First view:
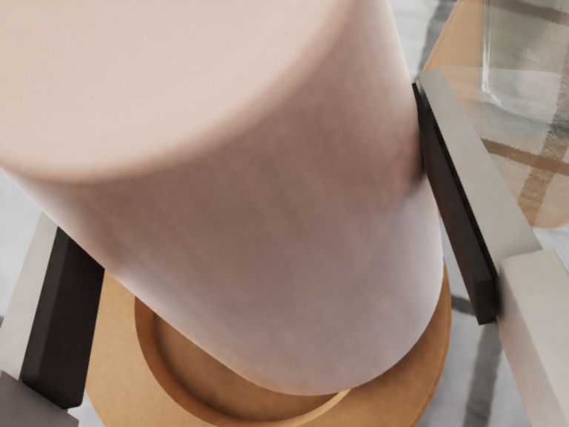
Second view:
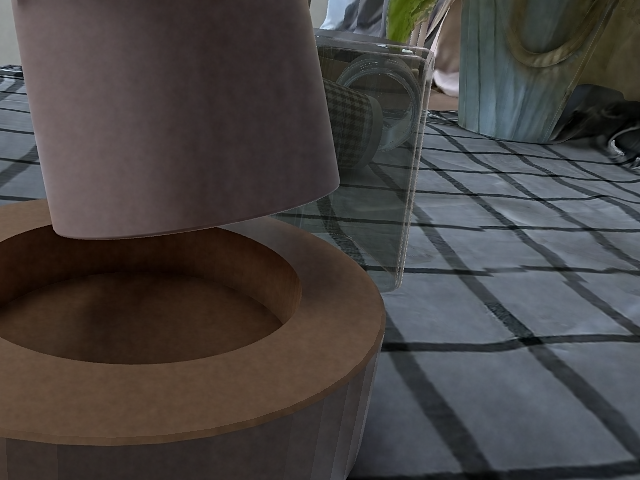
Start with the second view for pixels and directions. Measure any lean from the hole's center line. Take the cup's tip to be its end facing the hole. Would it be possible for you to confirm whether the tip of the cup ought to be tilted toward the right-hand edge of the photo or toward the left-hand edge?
It ought to be tilted toward the left-hand edge.
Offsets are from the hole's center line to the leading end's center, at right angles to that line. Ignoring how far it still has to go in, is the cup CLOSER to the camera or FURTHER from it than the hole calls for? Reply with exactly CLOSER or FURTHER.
FURTHER
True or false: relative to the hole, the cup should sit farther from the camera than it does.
False
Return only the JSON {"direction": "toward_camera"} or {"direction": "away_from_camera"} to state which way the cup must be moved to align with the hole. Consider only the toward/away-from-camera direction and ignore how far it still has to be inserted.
{"direction": "toward_camera"}
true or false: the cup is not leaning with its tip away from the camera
true
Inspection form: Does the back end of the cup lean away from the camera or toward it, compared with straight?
The back end leans 11.0° away from the camera.
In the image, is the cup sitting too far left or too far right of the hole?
Right
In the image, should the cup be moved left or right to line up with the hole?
Left
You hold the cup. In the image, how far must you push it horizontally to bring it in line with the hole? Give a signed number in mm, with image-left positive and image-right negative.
+13.6 mm
